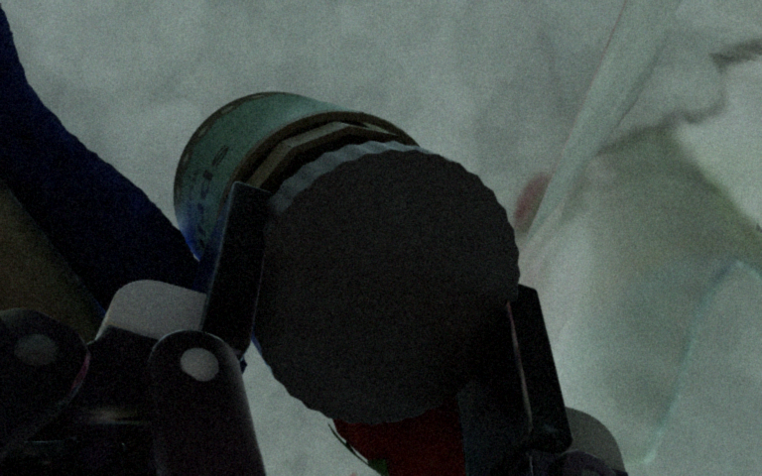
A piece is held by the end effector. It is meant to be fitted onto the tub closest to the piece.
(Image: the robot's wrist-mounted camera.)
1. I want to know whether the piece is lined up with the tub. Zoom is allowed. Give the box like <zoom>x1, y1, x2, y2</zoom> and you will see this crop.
<zoom>130, 0, 570, 440</zoom>
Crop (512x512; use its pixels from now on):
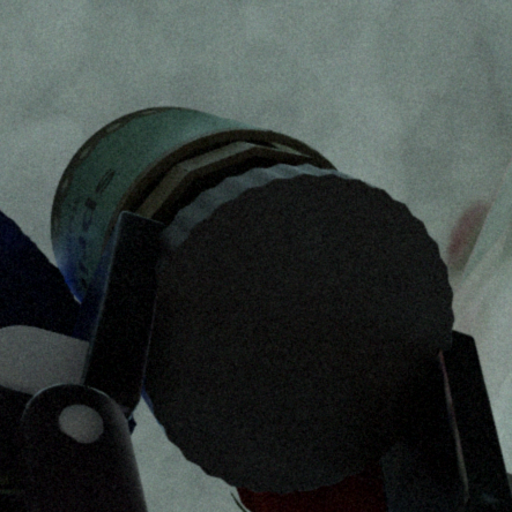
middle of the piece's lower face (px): (283, 320)
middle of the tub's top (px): (260, 280)
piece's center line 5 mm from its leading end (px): (295, 330)
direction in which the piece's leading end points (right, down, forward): [-0.35, -0.25, 0.90]
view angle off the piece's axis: 27°
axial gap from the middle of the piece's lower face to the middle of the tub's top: 7 mm
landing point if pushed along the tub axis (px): (266, 309)
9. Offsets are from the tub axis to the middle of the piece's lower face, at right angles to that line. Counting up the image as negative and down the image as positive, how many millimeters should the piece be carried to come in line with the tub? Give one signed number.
-5 mm
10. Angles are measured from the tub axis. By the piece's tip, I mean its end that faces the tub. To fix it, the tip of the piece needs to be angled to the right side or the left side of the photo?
It needs to be angled to the left side.
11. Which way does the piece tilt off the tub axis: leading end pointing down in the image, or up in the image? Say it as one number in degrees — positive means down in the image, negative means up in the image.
-1
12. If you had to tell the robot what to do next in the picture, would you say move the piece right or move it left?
I'd say move it left.
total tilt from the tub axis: 4°
